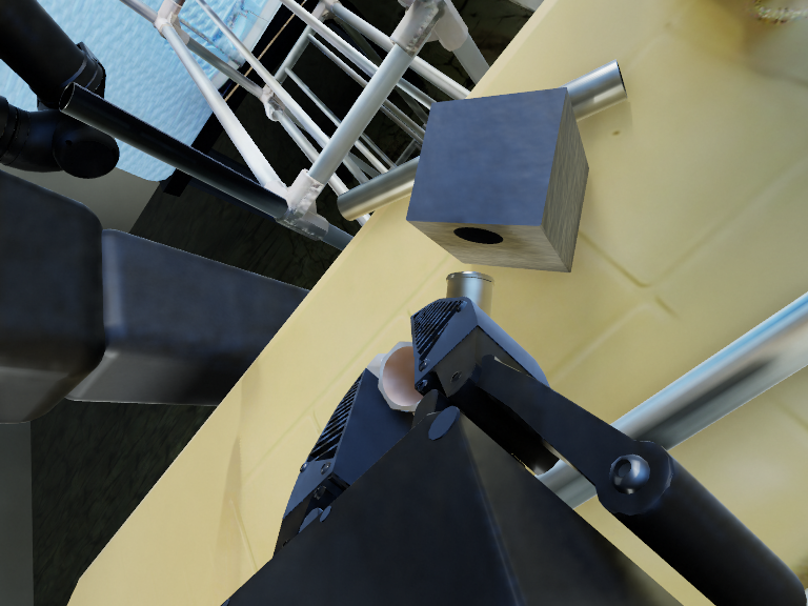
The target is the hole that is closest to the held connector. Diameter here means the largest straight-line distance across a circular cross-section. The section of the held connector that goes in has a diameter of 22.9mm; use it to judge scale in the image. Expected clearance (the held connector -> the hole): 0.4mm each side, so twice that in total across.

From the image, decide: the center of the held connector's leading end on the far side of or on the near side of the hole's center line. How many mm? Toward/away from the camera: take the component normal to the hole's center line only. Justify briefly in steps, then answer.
Leading end at (471, 273), hole at (478, 236)
Gap along the axis ≈ 18.6 mm
Pushed straight in, it lands at (478, 235)
Its miss has a component of 0.4 px to the near side
Scale that way ≈ 0.61 px/mm
Offset = 0.4 / 0.61 = 0.7 mm
So: Near side, 0.7 mm
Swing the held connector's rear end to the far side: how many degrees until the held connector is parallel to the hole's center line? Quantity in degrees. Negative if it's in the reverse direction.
+5
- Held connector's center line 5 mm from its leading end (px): (470, 283)
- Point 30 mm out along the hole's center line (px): (465, 297)
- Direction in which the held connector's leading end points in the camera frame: [0.11, -0.97, 0.21]
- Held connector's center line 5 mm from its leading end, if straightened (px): (469, 283)
